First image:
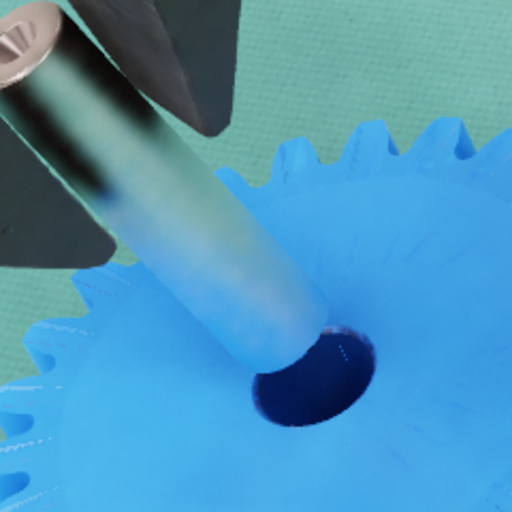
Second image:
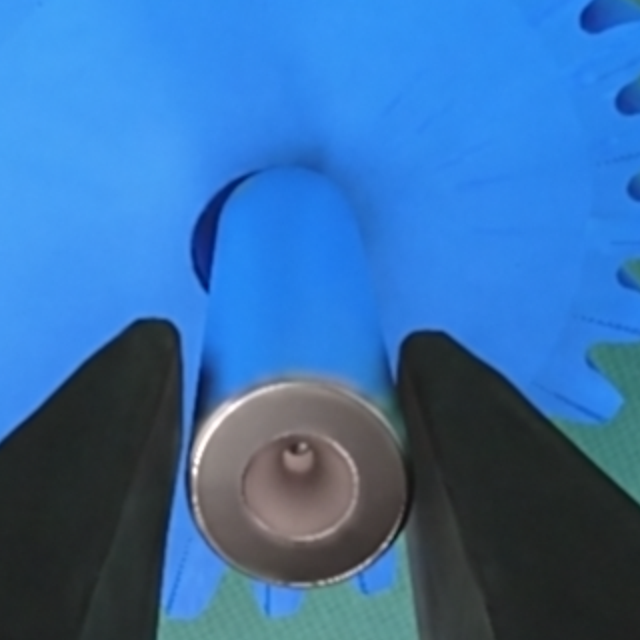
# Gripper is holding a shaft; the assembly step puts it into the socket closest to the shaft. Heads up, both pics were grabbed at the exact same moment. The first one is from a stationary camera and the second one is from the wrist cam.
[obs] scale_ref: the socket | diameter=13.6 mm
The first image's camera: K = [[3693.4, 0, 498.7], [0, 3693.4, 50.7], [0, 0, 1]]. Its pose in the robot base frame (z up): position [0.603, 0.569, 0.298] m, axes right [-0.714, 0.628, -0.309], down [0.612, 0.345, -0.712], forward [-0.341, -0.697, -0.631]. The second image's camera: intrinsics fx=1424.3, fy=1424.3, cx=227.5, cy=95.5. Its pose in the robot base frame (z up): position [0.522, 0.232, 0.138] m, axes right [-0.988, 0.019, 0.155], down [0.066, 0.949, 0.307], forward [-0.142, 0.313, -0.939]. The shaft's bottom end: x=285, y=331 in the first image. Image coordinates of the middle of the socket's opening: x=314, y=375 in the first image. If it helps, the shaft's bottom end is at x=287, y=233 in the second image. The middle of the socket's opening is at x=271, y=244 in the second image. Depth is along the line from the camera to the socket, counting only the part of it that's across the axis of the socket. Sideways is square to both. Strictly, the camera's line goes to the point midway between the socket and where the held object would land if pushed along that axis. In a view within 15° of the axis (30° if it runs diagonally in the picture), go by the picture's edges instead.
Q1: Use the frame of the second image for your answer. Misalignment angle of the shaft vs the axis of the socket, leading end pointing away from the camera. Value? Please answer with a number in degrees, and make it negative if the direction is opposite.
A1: 12

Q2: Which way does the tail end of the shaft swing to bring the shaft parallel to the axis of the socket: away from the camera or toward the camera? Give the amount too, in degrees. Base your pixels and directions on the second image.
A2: away, 12°

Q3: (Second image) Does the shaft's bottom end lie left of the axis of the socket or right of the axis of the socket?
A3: right

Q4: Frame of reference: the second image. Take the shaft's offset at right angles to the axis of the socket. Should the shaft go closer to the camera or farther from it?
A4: Farther

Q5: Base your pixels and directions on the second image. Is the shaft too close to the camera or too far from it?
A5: Too close

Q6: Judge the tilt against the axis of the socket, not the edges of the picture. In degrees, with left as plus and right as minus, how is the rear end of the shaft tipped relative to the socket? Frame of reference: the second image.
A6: +6°

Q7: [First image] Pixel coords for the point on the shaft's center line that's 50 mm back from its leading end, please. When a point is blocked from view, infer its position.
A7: x=13, y=42

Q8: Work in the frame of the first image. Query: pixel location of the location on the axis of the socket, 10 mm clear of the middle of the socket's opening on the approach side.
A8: x=282, y=315

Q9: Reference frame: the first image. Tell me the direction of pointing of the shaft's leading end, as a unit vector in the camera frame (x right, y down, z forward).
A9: [0.52, 0.63, 0.57]

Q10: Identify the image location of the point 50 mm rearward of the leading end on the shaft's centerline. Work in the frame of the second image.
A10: x=299, y=486

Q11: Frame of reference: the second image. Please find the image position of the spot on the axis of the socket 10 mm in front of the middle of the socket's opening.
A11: x=293, y=293

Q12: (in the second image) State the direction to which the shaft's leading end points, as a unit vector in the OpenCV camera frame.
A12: [0.03, -0.17, 0.99]

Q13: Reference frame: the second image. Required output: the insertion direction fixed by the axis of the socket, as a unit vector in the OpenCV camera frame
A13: [-0.16, -0.31, 0.94]

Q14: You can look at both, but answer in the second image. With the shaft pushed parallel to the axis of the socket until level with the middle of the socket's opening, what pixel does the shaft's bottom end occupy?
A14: x=276, y=211

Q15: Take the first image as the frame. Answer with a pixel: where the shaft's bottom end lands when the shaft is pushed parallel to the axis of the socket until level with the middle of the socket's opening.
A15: x=300, y=360

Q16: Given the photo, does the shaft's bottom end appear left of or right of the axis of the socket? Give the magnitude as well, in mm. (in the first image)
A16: left, 0.6 mm

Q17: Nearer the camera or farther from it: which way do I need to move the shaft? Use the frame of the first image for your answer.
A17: Nearer the camera.

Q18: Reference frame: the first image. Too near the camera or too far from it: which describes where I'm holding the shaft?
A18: Too far from it.
